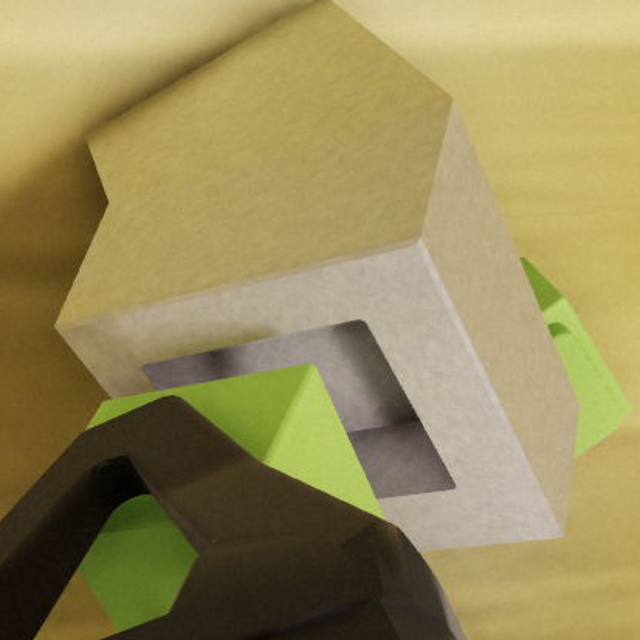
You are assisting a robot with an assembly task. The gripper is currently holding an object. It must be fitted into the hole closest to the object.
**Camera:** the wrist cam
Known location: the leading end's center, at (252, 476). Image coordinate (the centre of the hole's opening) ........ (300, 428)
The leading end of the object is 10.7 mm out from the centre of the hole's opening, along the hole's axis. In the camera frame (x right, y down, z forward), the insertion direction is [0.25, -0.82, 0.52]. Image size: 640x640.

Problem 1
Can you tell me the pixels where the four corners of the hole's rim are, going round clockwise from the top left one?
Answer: (138, 365), (363, 318), (458, 489), (250, 514)
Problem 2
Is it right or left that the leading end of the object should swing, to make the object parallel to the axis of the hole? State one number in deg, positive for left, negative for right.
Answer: 6
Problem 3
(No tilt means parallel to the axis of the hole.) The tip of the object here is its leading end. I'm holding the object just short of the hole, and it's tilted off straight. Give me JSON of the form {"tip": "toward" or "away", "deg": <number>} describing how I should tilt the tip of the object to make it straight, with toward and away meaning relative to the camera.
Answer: {"tip": "toward", "deg": 8}
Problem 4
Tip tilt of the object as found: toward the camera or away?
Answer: As found, the tip is tilted 8° away from the camera.
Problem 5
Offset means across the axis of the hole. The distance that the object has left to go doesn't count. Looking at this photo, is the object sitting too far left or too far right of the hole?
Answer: It's sitting too far left.
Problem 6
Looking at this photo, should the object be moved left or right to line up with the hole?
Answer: It should be moved right.
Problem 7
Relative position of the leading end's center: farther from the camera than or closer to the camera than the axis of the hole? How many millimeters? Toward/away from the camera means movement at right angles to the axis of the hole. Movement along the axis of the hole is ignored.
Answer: closer, 0.7 mm
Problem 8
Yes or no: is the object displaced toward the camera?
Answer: Yes
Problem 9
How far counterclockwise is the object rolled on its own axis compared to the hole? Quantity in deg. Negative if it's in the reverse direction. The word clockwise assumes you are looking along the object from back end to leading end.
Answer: 0
